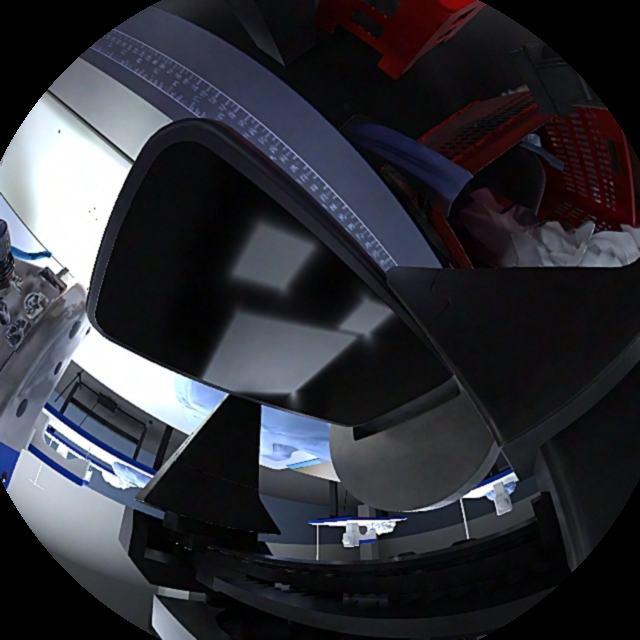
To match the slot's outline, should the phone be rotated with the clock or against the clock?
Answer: with
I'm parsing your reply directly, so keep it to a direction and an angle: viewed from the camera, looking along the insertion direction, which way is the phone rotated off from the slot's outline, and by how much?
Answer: counterclockwise 2°
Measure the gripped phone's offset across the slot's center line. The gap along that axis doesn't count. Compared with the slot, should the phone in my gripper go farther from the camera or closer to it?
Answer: It should go farther from the camera.
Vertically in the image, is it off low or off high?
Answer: High
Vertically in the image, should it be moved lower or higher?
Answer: Lower
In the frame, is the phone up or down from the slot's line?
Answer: It's up from the line in the frame.
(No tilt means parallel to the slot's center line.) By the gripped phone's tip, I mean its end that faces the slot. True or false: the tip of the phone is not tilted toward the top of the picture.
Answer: False
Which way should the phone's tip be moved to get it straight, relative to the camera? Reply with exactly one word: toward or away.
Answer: toward
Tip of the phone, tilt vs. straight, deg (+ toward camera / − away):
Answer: -9°
